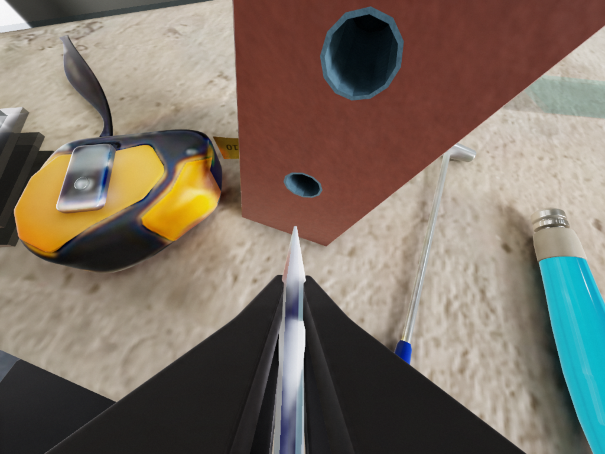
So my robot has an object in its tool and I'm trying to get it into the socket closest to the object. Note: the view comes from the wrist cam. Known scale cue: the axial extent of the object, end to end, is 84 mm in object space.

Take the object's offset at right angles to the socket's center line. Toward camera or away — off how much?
1.4 mm away from the camera.
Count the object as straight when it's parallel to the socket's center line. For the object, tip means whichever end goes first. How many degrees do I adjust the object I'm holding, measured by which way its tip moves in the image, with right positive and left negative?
15°
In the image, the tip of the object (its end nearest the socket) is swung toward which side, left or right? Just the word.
left
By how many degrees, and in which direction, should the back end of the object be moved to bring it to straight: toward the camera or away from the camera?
5°, toward the camera
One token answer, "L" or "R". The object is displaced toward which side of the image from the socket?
R
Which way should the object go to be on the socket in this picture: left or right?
left
